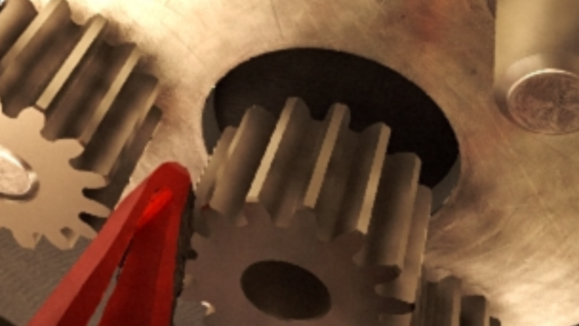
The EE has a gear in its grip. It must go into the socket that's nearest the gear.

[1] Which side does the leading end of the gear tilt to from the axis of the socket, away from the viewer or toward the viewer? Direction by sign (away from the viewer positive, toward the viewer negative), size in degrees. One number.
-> 3
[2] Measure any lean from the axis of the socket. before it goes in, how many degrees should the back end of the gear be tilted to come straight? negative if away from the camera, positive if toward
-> -3°
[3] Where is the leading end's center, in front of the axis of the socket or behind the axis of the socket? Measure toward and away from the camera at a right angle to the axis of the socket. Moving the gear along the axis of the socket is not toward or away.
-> behind
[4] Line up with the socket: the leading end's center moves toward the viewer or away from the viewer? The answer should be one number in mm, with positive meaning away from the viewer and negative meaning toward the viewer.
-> -3.2
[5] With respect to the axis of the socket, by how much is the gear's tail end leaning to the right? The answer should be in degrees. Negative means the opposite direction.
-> -2
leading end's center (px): (320, 183)
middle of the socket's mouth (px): (326, 151)
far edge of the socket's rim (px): (306, 230)
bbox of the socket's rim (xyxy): [202, 48, 459, 236]
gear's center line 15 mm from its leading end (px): (301, 243)
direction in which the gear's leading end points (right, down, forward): [0.26, -0.55, 0.79]
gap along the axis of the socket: 5.5 mm
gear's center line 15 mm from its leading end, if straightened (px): (304, 246)
